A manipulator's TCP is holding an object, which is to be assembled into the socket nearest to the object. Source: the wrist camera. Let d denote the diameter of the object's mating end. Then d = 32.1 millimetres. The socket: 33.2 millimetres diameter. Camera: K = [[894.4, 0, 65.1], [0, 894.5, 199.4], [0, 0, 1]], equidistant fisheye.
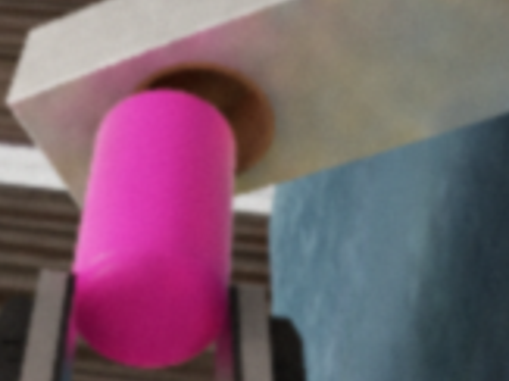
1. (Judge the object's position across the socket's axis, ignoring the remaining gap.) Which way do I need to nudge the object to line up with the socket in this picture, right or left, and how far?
Right, 7.2 mm

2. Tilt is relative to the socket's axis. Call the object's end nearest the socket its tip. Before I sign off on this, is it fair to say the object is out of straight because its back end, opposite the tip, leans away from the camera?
No

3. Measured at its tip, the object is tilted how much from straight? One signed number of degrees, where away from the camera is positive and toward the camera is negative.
+4°

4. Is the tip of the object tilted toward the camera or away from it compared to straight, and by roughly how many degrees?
Away from the camera, 4°

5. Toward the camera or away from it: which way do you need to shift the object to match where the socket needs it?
Away

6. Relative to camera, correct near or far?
Far
